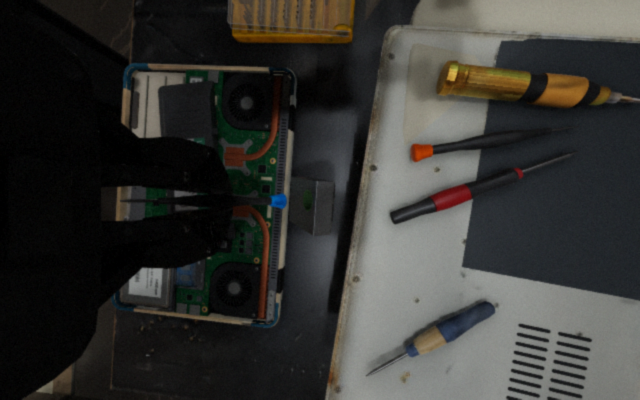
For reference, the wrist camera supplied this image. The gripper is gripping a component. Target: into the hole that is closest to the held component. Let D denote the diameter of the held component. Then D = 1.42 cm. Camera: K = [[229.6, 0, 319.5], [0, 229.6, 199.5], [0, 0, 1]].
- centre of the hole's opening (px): (307, 200)
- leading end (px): (283, 201)
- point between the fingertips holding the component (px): (227, 200)
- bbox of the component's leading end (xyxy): [280, 193, 287, 208]
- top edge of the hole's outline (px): (307, 191)
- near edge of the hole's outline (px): (312, 200)
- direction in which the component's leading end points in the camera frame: [0.82, 0.00, 0.57]
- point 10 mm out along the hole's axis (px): (298, 200)
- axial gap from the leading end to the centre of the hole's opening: 23.8 mm
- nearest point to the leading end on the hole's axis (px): (284, 200)
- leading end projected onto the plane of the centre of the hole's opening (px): (306, 200)
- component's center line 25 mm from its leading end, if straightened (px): (257, 201)
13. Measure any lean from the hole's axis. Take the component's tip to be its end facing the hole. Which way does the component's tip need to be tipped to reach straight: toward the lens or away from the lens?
Toward the lens, by 5°.
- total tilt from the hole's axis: 5°
